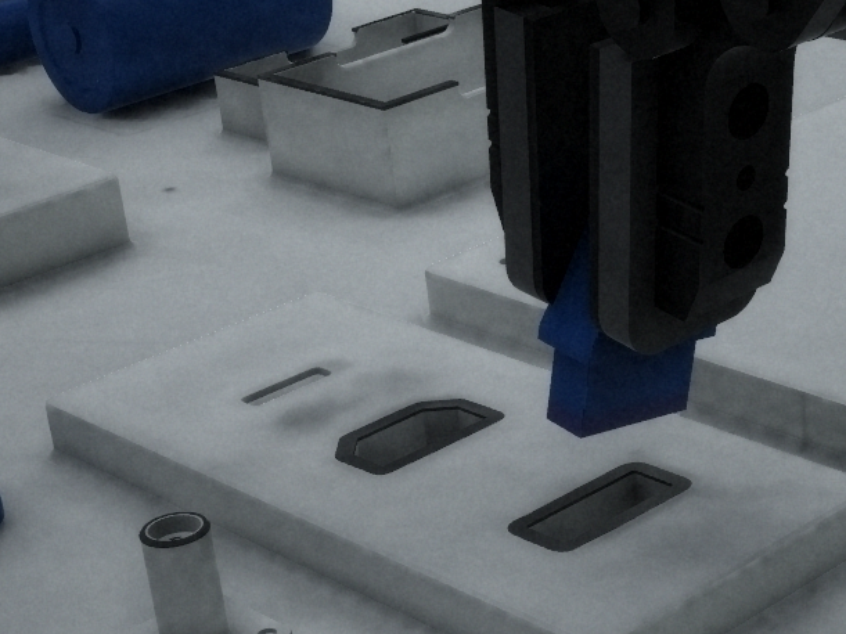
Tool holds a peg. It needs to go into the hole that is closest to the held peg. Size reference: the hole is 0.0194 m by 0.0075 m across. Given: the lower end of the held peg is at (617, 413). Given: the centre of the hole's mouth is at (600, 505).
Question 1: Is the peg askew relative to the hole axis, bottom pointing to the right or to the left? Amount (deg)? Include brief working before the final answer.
Bottom at (617, 413)
10 mm back along its center line: (627, 339)
If it were straight, that would be at (610, 339)
The difference has a component of 17.3 px to the right
At about 8.24 px/mm, that's 17.3 / 8.24 = 2.1 mm
Its top leans asin(2.1 / 10) = 12° that way, so its bottom points to the left
Final answer: 12° left
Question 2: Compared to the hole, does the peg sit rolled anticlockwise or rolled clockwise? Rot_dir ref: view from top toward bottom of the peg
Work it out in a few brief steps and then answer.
Across its bottom, its midline runs from (599, 404) to (634, 423)
Matched to the hole, that would run from (599, 404) to (635, 423)
So it's rolled about 2° clockwise
Final answer: clockwise
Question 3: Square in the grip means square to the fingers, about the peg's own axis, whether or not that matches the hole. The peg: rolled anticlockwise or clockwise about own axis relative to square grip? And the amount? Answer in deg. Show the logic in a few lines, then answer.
Across its bottom, its midline runs from (599, 404) to (634, 423)
Square in the fingers, that would run from (599, 404) to (635, 423)
So it's rolled about 1° clockwise
Final answer: 1° clockwise
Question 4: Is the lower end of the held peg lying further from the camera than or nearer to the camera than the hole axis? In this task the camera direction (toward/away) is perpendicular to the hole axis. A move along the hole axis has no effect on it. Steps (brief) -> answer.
Bottom at (617, 413), hole at (600, 505)
Gap along the axis ≈ 12.7 mm
Pushed straight in, it lands at (625, 505)
Its miss has a component of 2.7 px nearer to the camera
Scale that way ≈ 3.63 px/mm
Offset = 2.7 / 3.63 = 0.7 mm
Final answer: nearer
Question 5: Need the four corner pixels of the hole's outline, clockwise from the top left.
(523, 526), (633, 469), (675, 484), (565, 543)
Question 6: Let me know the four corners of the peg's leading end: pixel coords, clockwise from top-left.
(545, 418), (651, 390), (687, 409), (580, 438)
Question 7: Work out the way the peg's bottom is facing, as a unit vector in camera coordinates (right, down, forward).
[-0.14, 0.90, 0.41]
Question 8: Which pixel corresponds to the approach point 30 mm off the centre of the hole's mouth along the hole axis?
(578, 284)
